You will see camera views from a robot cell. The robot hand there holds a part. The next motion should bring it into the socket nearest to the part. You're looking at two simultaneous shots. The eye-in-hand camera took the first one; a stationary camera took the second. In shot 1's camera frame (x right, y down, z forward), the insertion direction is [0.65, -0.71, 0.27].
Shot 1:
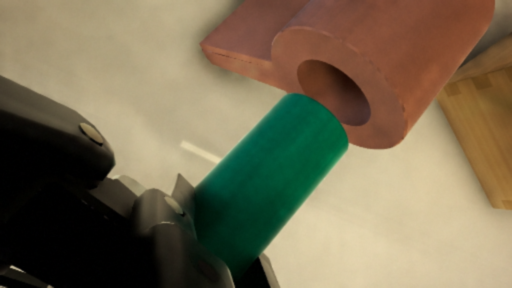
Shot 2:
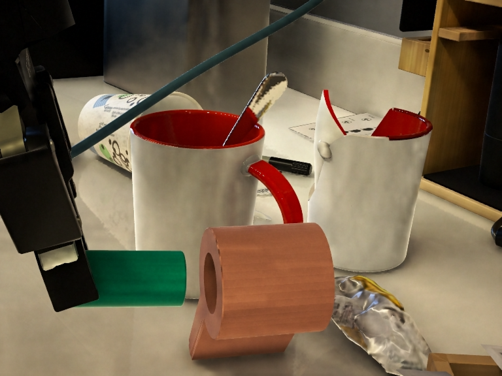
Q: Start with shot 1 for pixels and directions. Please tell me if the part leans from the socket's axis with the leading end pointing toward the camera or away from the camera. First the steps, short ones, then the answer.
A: If it were straight, the part would be seen about 66° from end-on
It's seen about 63° from end-on
Its tail end leans 66 - 63 = 3° toward the camera, so its leading end points away from the camera
Answer: Away
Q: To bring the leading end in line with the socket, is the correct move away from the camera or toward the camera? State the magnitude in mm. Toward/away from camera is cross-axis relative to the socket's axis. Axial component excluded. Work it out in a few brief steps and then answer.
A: Shot 1: leading end at (314, 124), socket at (332, 94)
Shot 2: leading end at (182, 278), socket at (210, 283)
Let g be the gap along the axis, d the offset away from shot 1's camera, and s the offset to the right in shot 1
s ≈ 2.2 mm
In shot 1 it looks 11.3 mm out along the axis: 0.88 g + 0.48 d = 11.3
In shot 2 it looks -3.3 mm across the axis (down is positive): 0.98 d + 0.22 s = -3.3
Solving: g = 14.9 mm, d = -3.9 mm
Answer: 3.9 mm away
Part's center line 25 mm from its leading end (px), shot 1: (267, 176)
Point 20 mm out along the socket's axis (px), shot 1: (297, 133)
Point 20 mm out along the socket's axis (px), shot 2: (171, 285)
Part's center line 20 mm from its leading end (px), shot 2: (142, 278)
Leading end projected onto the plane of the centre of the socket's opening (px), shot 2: (210, 276)
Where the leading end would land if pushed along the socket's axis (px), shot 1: (340, 94)
